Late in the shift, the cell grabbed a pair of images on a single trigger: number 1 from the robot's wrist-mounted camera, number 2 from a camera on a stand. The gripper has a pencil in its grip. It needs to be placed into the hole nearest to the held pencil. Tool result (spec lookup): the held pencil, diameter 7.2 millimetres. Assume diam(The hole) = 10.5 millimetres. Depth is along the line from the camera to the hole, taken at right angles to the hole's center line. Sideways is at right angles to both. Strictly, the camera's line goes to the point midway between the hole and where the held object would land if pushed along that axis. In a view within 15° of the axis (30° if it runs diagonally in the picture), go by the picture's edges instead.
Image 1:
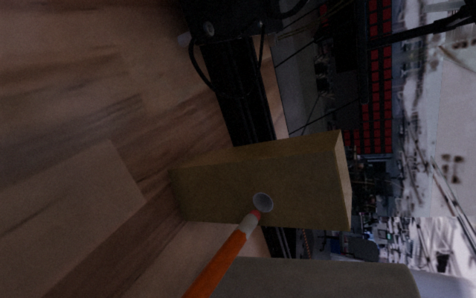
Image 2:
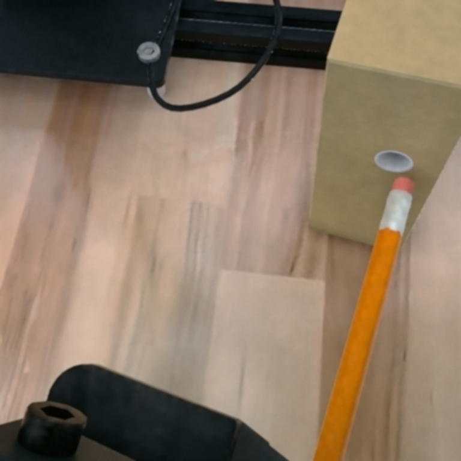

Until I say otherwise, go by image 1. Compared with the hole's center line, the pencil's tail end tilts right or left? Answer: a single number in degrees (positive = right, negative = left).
0
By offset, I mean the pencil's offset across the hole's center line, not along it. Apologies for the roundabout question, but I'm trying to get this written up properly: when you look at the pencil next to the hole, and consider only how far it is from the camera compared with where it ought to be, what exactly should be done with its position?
Move it closer to the camera
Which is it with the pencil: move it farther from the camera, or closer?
Move it closer to the camera, 6.2 mm.
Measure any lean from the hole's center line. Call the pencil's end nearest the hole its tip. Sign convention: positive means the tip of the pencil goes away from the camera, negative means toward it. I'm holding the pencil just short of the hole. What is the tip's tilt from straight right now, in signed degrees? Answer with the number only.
3
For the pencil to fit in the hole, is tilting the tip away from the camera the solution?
No
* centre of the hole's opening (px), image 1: [262, 202]
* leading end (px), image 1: [255, 214]
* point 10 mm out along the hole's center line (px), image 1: [255, 212]
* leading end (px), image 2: [404, 181]
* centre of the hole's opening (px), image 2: [393, 161]
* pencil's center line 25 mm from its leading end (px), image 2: [385, 250]
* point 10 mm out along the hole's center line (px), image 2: [386, 189]
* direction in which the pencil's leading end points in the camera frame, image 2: [0.35, -0.85, 0.39]
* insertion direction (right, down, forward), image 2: [0.31, -0.88, 0.36]
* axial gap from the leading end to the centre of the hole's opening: 3.5 mm
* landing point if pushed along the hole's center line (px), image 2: [406, 171]
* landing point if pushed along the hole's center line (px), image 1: [258, 210]
